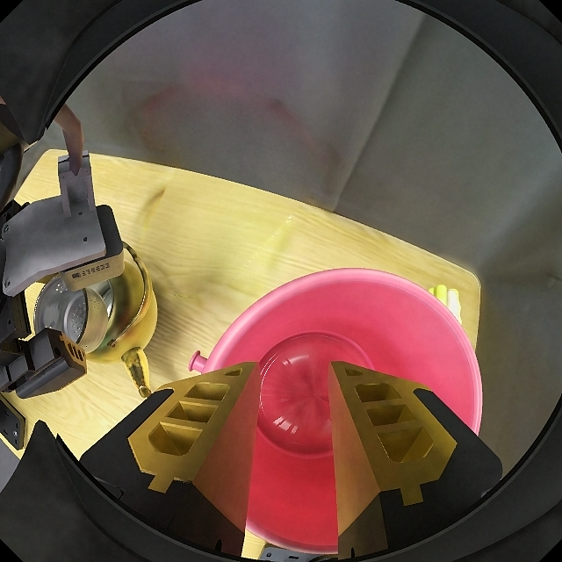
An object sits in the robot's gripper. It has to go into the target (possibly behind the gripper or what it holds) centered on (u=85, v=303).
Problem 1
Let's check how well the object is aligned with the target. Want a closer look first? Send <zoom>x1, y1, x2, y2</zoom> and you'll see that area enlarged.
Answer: <zoom>0, 270, 180, 450</zoom>
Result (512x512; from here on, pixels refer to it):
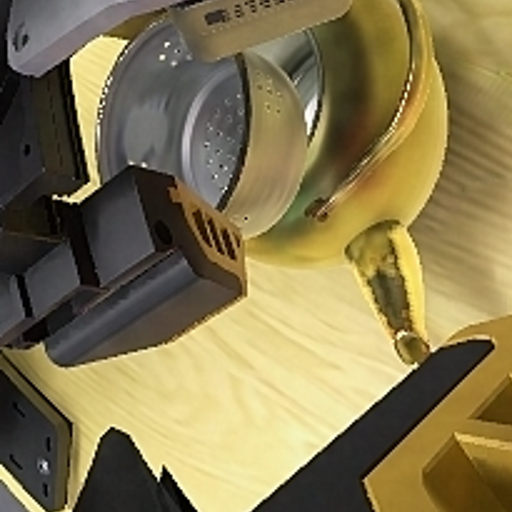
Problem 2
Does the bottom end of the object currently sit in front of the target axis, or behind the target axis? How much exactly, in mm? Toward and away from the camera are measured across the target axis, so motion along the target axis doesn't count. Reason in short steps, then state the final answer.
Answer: Leading end at [243, 147], target at [244, 96]
Gap along the axis ≈ 17.2 mm
Pushed straight in, it lands at [269, 154]
Its miss has a component of 38.3 px toward the viewer
Scale that way ≈ 1.93 px/mm
Offset = 38.3 / 1.93 = 19.8 mm
Final answer: 19.8 mm in front
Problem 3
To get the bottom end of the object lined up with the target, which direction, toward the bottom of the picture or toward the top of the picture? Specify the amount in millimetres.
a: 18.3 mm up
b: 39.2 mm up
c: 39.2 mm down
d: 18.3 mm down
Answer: a
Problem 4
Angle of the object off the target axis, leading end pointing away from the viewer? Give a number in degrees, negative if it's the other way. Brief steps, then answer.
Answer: If it were straight, the object would be seen about 39° from end-on
It's seen about 40° from end-on
Its back end leans 40 - 39 = 1° away from the viewer, so its leading end points toward the viewer
Final answer: -1
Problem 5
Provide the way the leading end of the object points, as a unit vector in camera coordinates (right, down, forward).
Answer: [-0.05, 0.28, 0.96]
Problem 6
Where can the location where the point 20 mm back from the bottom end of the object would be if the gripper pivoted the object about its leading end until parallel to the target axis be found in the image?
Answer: [208, 138]
